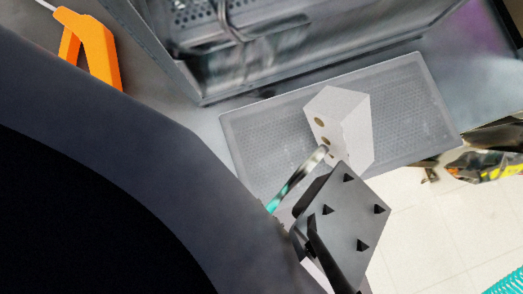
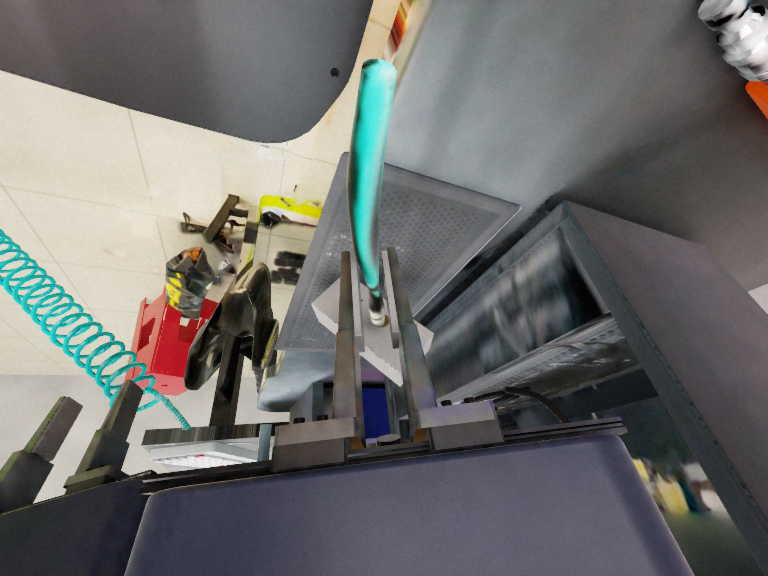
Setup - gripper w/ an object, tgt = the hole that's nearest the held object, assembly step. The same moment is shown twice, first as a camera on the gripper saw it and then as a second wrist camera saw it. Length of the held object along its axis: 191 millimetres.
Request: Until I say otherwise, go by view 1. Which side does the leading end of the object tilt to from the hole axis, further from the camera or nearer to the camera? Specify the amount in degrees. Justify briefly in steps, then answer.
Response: If it were straight, the object would be seen about 70° from end-on
It's seen about 62° from end-on
Its back end leans 70 - 62 = 8° nearer to the camera, so its leading end points further from the camera
Answer: 8 degrees further
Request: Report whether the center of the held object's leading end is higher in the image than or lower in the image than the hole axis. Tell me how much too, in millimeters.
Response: 4.4 mm lower
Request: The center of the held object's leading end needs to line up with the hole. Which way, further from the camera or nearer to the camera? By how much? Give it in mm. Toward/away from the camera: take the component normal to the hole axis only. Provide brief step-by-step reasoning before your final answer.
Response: View 1: leading end at (324, 147), hole at (325, 140)
View 2: leading end at (377, 321), hole at (382, 320)
Let g be the gap along the axis, d the offset away from view 1's camera, and s the offset downward in view 1
s ≈ 4.4 mm
In view 1 it looks 5.7 mm out along the axis: 0.93 g + 0.37 d = 5.7
In view 2 it looks -0.4 mm out along the axis: 0.45 g + 0.87 d - 0.19 s = -0.4
Solving: g = 7.5 mm, d = -3.4 mm
Answer: 3.4 mm further
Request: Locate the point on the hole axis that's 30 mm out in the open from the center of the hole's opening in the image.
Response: (306, 160)
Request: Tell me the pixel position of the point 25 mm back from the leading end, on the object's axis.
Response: (308, 163)
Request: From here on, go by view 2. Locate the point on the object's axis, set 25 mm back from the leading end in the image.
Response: (377, 310)
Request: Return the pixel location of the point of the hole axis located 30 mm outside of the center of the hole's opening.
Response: (381, 302)
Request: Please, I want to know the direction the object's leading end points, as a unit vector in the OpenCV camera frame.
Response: [-0.01, 0.42, 0.91]
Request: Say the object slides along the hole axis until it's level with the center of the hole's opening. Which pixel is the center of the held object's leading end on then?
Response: (378, 325)
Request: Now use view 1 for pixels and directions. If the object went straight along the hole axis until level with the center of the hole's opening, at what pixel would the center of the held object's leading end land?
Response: (329, 142)
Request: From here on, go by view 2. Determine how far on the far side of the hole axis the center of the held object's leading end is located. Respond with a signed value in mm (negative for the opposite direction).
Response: -4.1
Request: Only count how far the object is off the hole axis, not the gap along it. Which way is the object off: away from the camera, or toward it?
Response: toward
